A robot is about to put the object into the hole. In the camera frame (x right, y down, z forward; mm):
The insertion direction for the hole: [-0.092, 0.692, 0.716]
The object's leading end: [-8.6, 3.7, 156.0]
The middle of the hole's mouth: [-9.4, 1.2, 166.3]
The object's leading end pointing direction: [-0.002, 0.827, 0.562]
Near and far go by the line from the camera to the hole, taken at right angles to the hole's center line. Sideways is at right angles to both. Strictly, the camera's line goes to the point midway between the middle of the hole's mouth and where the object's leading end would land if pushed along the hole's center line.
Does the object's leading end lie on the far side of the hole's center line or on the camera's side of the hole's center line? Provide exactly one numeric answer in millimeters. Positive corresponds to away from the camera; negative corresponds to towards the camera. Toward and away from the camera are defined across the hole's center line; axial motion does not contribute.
-9

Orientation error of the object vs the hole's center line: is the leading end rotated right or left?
Right

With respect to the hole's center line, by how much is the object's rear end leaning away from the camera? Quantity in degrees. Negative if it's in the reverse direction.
11.8
